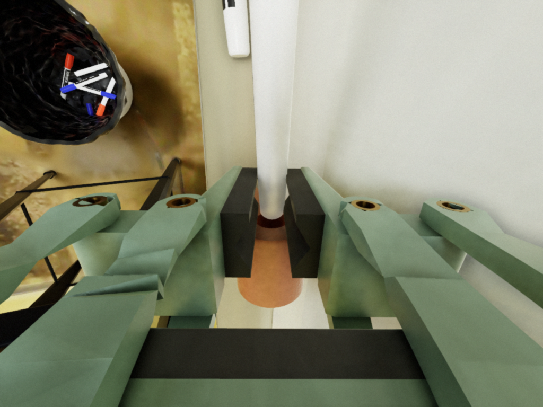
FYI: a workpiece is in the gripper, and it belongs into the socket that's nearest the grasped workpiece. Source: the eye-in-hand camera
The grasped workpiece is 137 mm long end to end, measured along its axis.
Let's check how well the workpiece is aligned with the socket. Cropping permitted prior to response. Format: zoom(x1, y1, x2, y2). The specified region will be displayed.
zoom(210, 100, 360, 250)
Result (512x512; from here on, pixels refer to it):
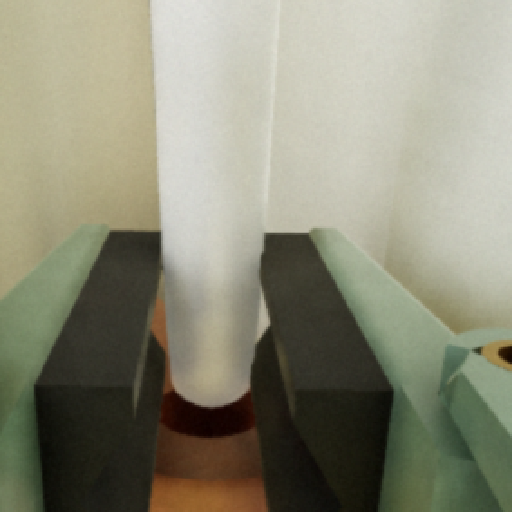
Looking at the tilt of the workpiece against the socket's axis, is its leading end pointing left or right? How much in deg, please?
0°
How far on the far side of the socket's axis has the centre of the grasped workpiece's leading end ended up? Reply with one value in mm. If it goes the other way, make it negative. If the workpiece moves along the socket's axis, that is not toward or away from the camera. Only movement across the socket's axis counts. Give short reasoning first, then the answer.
Leading end at (211, 382), socket at (210, 408)
Gap along the axis ≈ 4.5 mm
Pushed straight in, it lands at (211, 409)
Its miss has a component of 0.6 px toward the camera
Scale that way ≈ 3.14 px/mm
Offset = 0.6 / 3.14 = 0.2 mm
Answer: -0.2
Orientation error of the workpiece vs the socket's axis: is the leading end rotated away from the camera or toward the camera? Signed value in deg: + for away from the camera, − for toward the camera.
20
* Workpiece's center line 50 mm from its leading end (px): (214, 48)
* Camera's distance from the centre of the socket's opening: 11.2 cm
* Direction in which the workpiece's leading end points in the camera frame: [0.00, 0.71, 0.70]
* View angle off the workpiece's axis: 43°
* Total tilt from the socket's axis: 20°
